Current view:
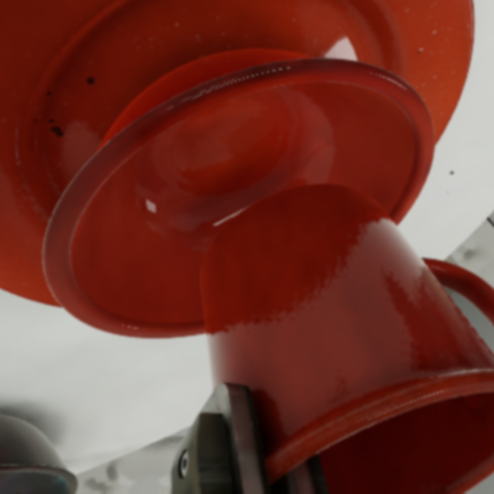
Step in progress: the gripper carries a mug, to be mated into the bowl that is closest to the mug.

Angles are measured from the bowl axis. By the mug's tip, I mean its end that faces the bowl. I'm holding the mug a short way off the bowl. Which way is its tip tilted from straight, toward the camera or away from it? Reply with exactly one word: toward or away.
away
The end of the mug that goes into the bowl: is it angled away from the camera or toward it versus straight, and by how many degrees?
Away from the camera, 13.5°
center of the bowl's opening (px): [267, 232]
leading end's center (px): [298, 259]
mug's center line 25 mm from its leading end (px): [318, 309]
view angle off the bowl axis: 58.6°
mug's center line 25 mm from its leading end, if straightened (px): [325, 314]
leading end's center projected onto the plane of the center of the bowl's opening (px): [281, 226]
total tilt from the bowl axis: 13.9°
